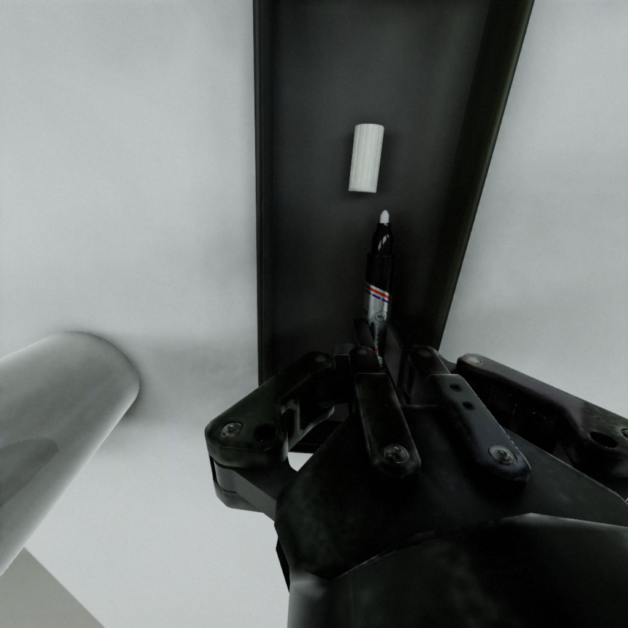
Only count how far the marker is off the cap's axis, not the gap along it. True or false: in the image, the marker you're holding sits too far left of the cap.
False

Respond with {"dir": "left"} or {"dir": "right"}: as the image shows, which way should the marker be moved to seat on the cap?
{"dir": "left"}

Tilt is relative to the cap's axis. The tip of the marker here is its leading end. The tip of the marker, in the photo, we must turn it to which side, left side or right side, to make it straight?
right
